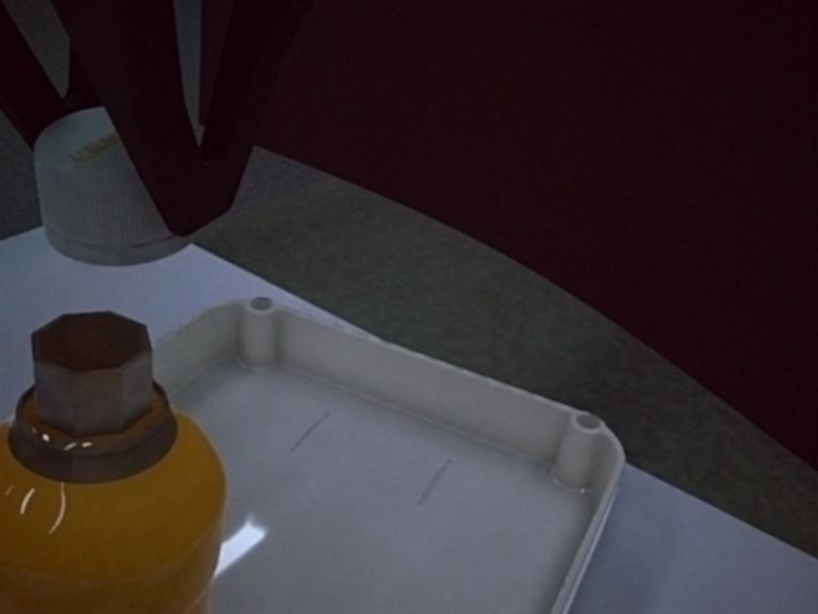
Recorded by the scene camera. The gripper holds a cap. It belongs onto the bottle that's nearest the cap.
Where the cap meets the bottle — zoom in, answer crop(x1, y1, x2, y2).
crop(0, 50, 430, 480)
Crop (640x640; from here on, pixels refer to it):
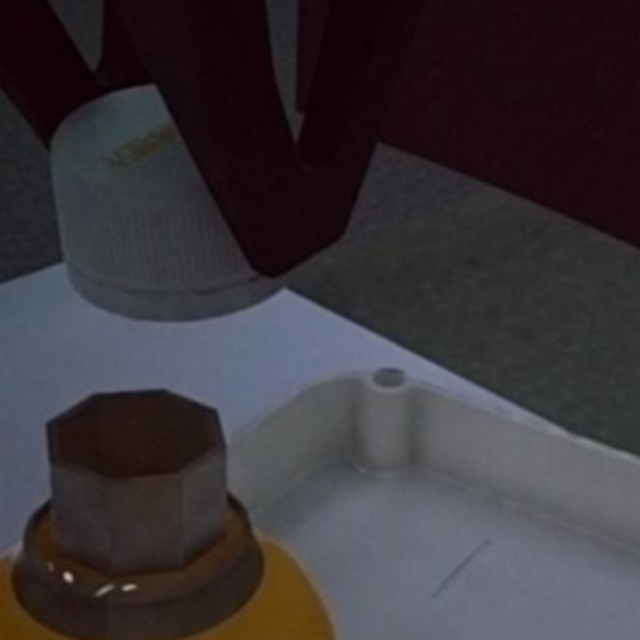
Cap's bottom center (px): [187, 258]
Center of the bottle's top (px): [136, 434]
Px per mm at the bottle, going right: 7.3
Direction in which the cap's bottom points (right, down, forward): [-0.06, 0.80, 0.59]
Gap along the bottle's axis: 28.1 mm
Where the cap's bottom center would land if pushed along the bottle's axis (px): [190, 433]
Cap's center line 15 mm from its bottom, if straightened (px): [186, 155]

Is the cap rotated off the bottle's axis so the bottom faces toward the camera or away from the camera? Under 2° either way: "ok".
Away

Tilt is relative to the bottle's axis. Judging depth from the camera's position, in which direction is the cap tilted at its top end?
Toward the camera's position

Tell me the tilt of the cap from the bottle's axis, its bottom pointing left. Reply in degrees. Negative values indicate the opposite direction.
-5

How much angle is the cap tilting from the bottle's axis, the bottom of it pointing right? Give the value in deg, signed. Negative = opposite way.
5
